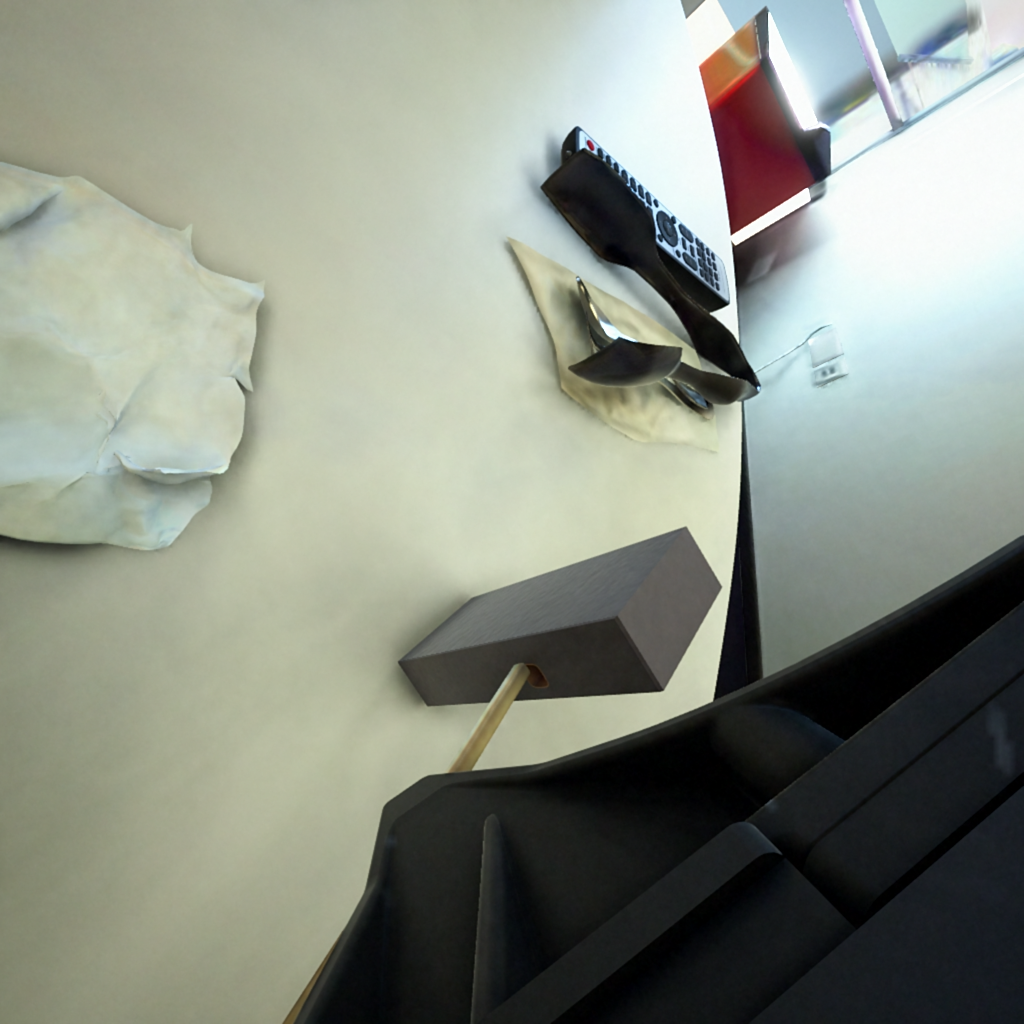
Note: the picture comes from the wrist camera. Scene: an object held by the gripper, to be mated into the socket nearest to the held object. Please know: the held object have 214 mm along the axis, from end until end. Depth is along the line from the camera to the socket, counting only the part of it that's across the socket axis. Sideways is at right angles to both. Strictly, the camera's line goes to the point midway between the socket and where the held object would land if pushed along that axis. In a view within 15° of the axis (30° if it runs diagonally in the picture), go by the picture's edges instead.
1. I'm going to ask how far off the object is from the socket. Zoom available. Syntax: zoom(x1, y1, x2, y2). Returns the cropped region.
zoom(450, 620, 580, 750)
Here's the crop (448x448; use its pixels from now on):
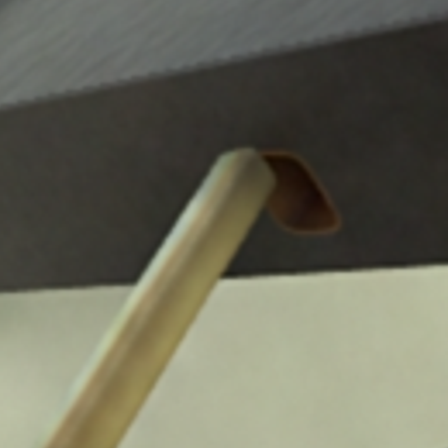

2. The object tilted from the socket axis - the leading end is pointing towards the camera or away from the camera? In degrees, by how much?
7° away

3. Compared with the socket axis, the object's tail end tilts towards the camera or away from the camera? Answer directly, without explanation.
Towards

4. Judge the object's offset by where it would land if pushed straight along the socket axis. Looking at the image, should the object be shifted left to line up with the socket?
No

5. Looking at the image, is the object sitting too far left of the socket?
Yes

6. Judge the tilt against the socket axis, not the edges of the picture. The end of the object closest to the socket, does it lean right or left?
It leans left.

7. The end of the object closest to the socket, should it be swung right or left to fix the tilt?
It should be swung right.

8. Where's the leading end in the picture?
(249, 168)

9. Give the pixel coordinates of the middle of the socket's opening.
(290, 193)

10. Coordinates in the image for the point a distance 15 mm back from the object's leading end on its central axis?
(165, 303)

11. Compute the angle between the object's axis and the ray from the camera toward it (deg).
51

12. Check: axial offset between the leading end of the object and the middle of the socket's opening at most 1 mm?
Yes

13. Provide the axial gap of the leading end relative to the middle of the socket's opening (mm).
0.7

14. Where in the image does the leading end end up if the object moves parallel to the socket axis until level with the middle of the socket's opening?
(254, 163)

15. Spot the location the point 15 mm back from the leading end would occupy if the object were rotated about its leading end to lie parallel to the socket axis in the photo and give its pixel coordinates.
(136, 296)
